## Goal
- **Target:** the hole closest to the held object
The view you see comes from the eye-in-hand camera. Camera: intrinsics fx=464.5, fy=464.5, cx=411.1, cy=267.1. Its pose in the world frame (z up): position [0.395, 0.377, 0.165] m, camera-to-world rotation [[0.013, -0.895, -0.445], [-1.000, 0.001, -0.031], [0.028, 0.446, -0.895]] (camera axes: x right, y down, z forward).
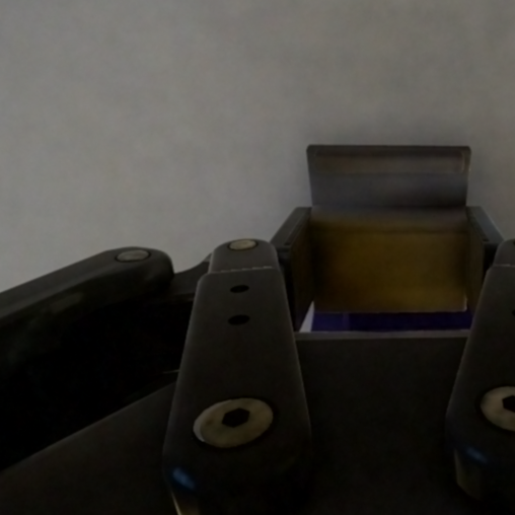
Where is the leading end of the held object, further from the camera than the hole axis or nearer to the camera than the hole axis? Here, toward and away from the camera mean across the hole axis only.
Nearer
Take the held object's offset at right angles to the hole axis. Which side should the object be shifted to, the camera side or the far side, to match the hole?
The far side, 2.0 mm.
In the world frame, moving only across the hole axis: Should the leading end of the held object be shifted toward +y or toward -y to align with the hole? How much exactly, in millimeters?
7.4 mm -y
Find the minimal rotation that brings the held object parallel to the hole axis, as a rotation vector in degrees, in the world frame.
[0, -5, 1]
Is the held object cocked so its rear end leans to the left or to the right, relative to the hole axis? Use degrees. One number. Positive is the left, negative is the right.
-1
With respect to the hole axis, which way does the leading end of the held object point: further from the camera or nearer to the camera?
Nearer
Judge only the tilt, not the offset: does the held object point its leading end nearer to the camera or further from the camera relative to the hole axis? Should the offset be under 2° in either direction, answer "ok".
Nearer
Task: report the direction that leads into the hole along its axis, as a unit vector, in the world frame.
[-0.97, 0.00, -0.25]
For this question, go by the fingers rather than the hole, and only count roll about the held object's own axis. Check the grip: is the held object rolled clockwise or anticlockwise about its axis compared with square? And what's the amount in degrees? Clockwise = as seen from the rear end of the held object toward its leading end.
1° anticlockwise
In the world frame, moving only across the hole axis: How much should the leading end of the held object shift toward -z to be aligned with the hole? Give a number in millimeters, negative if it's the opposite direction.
+1.9
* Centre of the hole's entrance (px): [414, 304]
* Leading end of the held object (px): [390, 292]
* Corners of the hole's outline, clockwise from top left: [345, 283], [478, 281], [488, 327], [341, 330]
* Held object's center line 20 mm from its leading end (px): [390, 235]
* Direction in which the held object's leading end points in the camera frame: [-0.03, 0.81, 0.58]
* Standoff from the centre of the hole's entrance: 6.9 mm
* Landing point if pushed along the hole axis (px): [390, 308]
